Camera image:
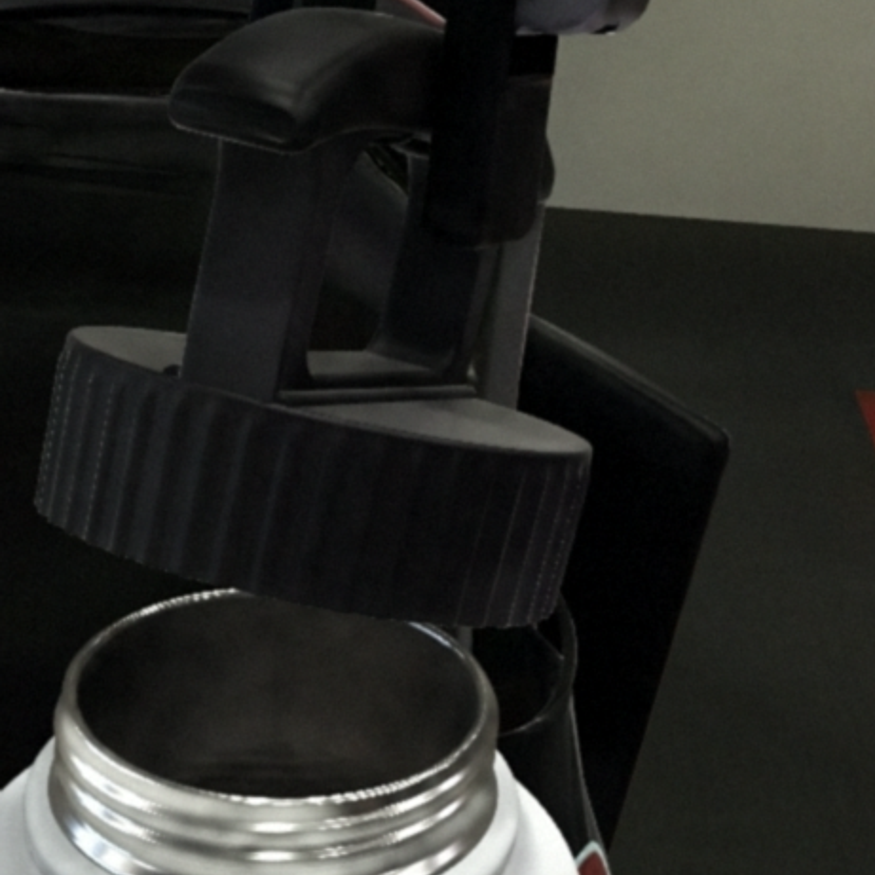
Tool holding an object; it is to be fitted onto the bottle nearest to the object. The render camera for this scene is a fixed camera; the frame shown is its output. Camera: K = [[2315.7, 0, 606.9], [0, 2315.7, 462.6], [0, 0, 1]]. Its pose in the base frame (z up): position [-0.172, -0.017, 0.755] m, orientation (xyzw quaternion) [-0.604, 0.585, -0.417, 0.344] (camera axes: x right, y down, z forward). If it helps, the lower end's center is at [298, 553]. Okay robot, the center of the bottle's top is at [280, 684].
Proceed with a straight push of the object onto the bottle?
Not yet. Tilt the object's tail end 9 degrees left and 17 degrees toward the camera, pivoting on its lower end. Shift the object 2 mm left and 2 mm away from the camera. Then guide it straight on.
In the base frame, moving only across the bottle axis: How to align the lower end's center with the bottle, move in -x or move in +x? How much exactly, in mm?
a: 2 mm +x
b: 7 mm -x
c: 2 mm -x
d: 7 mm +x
a
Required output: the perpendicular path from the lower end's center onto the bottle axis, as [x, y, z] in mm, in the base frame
[2.2, 1.7, 0.0]
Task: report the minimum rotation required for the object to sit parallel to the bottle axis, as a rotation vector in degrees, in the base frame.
[-8, -18, 0]
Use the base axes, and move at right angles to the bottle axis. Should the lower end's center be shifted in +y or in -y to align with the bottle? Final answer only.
+y
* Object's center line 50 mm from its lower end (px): [382, 176]
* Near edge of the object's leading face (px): [311, 608]
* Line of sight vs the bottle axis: 59 degrees
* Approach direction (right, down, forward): [-0.10, 0.90, 0.42]
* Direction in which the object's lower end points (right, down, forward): [-0.23, 0.97, 0.11]
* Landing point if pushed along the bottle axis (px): [291, 693]
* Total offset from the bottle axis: 3 mm
